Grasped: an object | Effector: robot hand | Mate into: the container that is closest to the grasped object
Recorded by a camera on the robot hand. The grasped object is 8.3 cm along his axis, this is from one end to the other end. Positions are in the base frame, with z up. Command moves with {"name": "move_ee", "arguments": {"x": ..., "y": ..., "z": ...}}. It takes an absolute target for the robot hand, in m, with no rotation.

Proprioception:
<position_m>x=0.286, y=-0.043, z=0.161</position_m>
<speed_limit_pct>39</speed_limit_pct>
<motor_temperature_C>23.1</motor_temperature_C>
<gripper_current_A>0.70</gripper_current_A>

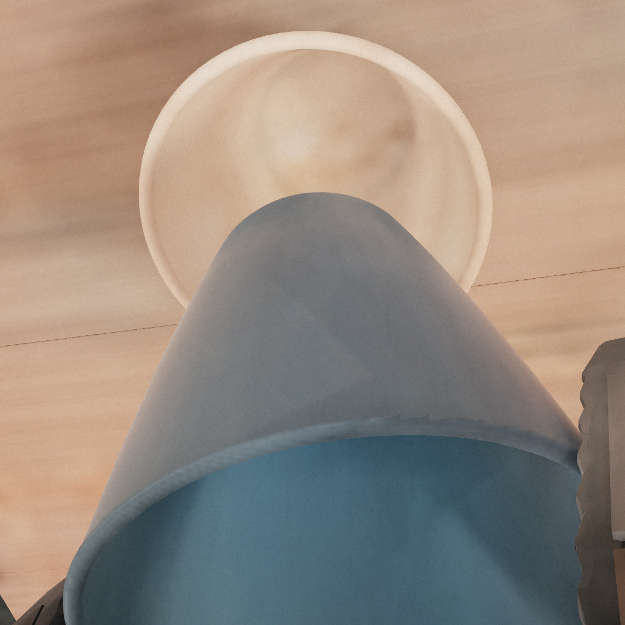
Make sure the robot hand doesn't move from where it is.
{"name": "move_ee", "arguments": {"x": 0.286, "y": -0.043, "z": 0.161}}
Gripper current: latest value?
0.70 A
